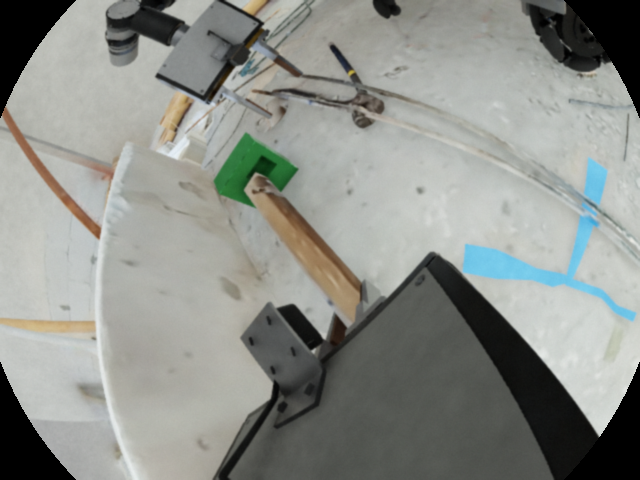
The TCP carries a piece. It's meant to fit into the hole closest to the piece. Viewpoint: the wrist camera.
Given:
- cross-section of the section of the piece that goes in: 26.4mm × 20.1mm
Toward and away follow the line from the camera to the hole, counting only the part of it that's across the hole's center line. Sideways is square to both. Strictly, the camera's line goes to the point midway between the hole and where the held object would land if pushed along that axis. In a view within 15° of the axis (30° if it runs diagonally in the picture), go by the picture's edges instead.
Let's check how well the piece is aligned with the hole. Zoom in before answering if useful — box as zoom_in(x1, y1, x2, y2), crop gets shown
zoom_in(210, 130, 320, 240)
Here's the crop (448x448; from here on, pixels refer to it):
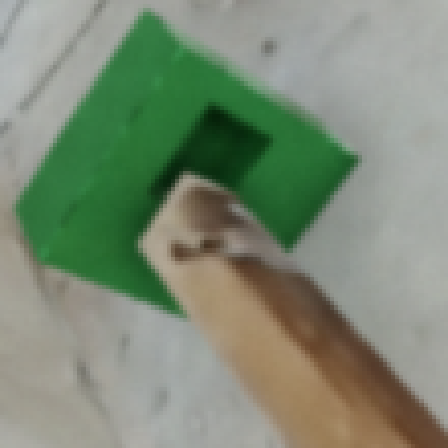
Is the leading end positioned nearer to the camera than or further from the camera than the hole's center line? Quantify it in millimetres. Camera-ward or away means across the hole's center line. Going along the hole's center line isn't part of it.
7 mm further
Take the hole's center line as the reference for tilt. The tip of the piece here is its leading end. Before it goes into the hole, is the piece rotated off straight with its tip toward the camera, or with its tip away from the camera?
It's rotated with its tip toward the camera.
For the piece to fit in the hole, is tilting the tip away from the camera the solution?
Yes
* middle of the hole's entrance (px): (210, 165)
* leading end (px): (185, 218)
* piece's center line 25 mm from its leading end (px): (219, 264)
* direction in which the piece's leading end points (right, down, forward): [-0.56, -0.67, 0.49]
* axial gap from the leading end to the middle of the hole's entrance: 3 mm
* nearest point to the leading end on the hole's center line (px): (214, 170)
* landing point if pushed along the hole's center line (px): (181, 212)
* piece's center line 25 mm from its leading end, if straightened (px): (217, 261)
